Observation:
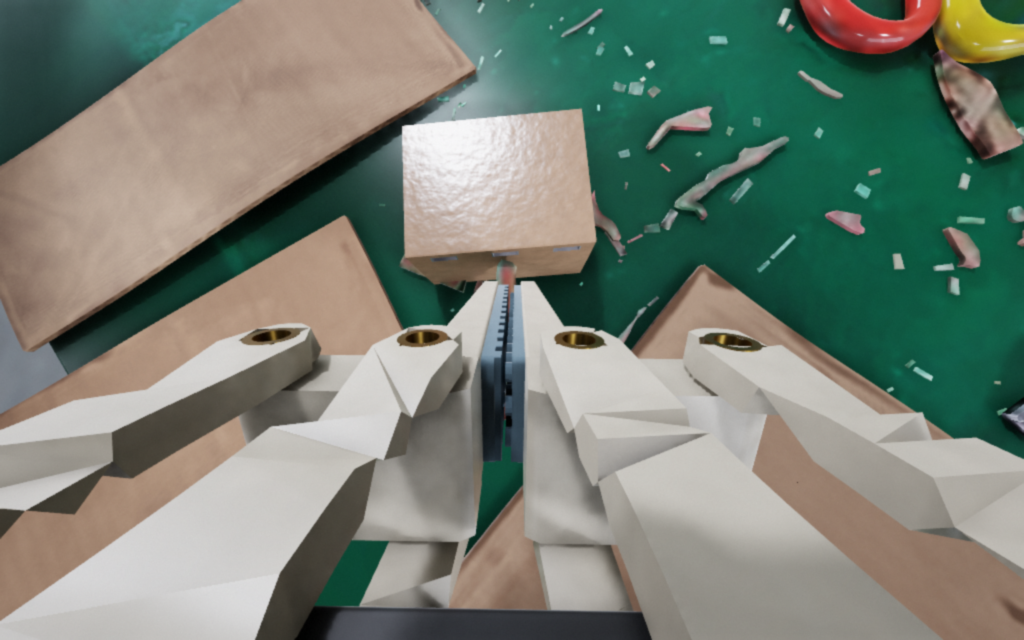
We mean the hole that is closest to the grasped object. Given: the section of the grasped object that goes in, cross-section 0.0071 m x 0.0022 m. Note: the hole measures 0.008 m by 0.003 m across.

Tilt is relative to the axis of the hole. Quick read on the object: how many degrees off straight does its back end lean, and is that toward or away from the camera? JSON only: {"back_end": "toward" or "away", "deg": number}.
{"back_end": "toward", "deg": 5}

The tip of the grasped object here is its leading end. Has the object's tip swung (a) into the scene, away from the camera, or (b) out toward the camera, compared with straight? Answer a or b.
a

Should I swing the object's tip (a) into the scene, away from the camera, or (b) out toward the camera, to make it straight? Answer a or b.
b

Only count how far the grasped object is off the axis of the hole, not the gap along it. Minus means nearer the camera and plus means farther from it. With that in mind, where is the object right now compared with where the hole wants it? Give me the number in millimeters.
+2.1 mm

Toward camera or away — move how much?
2.1 mm toward the camera.
